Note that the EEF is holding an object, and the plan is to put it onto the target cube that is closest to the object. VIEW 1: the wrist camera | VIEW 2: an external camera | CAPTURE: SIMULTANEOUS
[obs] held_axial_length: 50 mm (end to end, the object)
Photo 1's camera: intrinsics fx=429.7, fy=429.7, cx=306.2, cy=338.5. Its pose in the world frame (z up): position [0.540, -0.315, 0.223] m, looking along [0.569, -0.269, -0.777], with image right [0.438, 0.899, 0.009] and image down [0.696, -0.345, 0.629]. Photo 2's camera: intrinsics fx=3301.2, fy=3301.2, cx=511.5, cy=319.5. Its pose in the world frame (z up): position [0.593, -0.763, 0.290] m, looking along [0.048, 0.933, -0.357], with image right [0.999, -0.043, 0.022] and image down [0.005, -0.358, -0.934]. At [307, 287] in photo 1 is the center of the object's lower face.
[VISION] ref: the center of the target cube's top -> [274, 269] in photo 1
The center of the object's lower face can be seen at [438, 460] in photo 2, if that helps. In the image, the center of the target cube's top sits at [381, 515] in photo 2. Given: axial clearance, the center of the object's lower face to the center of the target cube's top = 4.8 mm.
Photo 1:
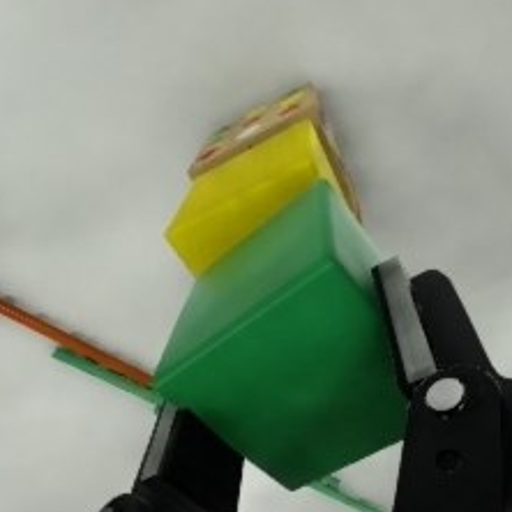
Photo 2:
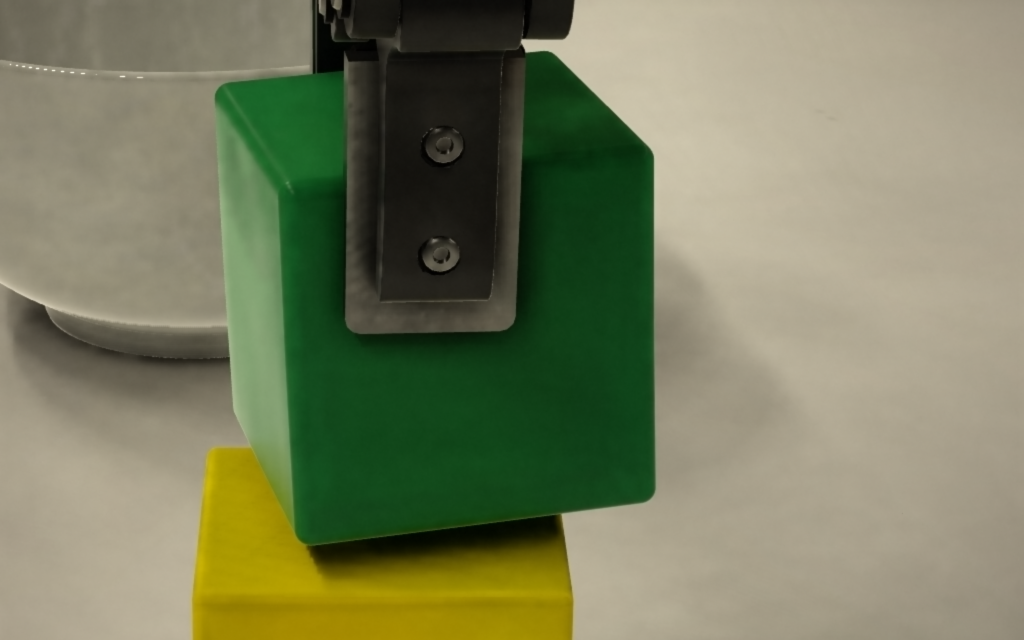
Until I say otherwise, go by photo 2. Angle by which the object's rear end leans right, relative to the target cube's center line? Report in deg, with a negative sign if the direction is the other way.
-3
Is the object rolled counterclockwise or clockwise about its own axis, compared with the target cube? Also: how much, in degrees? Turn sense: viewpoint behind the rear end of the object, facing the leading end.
Counterclockwise, 12°
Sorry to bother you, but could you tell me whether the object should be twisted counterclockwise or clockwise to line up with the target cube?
Clockwise
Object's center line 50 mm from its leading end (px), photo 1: [306, 401]
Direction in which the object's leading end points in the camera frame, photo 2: [0.03, 0.94, 0.35]
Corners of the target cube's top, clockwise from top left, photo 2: [206, 443], [554, 444], [575, 595], [189, 595]
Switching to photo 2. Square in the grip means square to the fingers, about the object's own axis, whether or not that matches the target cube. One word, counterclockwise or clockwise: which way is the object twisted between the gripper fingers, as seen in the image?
counterclockwise
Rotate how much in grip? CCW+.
-7°
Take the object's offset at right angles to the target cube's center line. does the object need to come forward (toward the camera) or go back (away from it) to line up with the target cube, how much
forward, 7.9 mm
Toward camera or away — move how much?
7.9 mm toward the camera.
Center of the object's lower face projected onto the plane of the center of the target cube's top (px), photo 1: [307, 279]
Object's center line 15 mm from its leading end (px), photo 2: [434, 359]
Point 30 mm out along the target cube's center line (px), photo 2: [383, 309]
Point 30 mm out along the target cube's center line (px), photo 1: [268, 327]
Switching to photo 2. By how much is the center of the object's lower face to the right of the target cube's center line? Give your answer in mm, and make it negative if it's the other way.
7.6
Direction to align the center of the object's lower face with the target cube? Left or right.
Left
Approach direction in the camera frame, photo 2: [-0.02, 0.93, 0.36]
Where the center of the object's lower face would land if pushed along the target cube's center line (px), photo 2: [437, 493]
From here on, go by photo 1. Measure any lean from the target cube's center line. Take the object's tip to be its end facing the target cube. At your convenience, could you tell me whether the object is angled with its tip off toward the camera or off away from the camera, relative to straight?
Away
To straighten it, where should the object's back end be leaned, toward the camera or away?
It should be leaned away from the camera.
